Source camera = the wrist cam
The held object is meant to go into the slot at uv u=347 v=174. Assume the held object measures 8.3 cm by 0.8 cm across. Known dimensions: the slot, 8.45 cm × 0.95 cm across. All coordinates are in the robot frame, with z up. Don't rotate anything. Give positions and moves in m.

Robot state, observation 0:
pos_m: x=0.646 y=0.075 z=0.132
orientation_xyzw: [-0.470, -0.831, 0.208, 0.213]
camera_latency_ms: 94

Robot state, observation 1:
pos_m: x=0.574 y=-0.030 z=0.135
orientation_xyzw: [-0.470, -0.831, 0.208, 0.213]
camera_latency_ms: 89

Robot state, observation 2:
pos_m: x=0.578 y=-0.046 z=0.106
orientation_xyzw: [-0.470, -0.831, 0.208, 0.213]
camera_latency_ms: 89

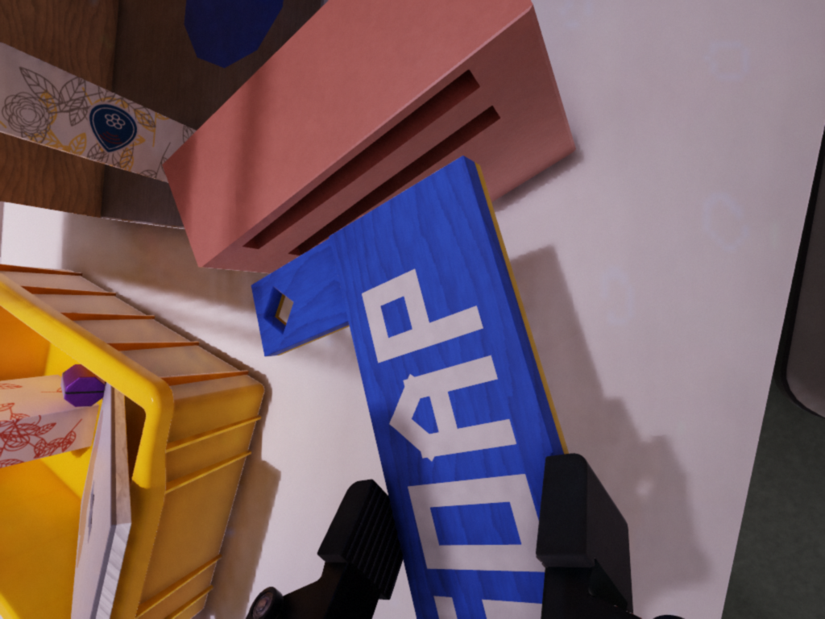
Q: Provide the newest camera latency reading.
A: 89 ms
